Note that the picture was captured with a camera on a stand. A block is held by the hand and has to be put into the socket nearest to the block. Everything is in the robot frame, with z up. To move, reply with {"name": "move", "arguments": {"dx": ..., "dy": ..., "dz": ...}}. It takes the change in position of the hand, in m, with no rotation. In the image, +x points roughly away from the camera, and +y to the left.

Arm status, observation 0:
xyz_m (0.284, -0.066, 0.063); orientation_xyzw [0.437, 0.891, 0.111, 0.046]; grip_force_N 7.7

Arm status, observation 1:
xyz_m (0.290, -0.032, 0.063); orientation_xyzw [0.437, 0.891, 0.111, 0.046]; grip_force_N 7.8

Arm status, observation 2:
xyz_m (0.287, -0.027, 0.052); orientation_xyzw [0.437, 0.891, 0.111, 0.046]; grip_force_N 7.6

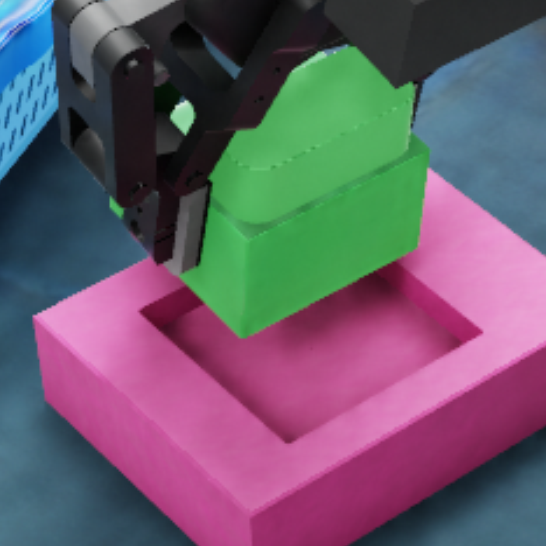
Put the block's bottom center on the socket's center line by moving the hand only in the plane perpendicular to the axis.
{"name": "move", "arguments": {"dx": -0.032, "dy": -0.012, "dz": 0.000}}

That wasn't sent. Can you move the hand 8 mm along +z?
{"name": "move", "arguments": {"dx": 0.000, "dy": 0.000, "dz": 0.008}}

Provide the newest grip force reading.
7.6 N
